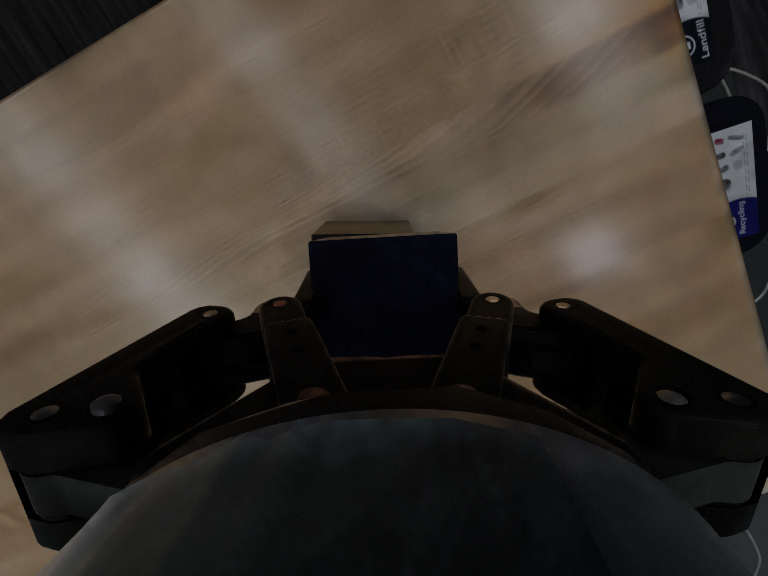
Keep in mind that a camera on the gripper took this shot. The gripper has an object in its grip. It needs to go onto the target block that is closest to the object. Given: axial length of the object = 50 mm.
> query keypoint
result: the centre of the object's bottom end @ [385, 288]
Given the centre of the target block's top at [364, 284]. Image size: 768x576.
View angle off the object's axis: 9°
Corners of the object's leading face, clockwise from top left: [327, 237], [438, 231], [442, 338], [335, 344]
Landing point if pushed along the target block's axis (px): [386, 253]

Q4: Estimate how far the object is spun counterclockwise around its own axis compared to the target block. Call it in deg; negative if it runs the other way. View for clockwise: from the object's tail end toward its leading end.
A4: 3

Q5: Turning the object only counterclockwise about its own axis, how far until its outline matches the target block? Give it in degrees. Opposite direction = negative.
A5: -3

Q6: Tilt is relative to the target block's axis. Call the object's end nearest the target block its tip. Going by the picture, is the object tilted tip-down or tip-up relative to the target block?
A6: tip-down

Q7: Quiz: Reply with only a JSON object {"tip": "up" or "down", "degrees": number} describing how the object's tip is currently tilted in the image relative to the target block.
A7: {"tip": "down", "degrees": 8}
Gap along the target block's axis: 81.1 mm

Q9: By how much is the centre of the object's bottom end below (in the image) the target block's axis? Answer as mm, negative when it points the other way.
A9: -20.5

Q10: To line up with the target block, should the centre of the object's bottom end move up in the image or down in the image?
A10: Down
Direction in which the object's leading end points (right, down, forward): [0.00, -0.15, 0.99]
